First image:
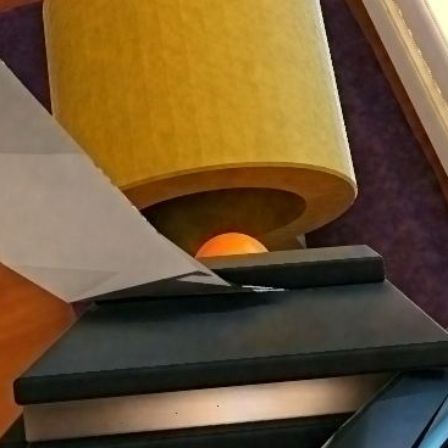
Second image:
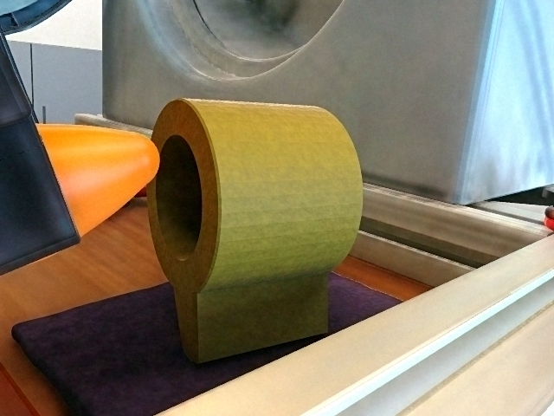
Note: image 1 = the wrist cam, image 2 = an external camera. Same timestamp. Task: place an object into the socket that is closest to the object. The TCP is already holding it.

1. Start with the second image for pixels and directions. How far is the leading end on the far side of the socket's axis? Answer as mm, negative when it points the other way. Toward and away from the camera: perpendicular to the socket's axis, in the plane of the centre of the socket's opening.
-5.2
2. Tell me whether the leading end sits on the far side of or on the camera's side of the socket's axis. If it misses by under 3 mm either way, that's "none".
camera's side
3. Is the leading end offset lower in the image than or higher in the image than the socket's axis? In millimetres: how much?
12.9 mm higher
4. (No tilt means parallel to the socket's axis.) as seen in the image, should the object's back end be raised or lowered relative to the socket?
it should be raised.
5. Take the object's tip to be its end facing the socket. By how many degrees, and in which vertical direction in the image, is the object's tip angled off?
17° up
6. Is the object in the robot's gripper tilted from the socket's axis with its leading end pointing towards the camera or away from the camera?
towards
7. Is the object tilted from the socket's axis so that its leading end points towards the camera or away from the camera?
towards
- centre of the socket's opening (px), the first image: [215, 220]
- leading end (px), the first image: [227, 233]
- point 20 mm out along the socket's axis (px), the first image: [230, 322]
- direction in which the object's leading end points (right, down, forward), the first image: [-0.13, -0.99, -0.05]
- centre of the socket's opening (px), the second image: [176, 198]
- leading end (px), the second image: [157, 151]
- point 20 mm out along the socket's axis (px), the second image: [104, 201]
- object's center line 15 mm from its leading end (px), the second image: [102, 169]
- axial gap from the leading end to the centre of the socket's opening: 6.8 mm
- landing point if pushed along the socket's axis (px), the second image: [181, 151]
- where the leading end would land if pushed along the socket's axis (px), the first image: [222, 196]
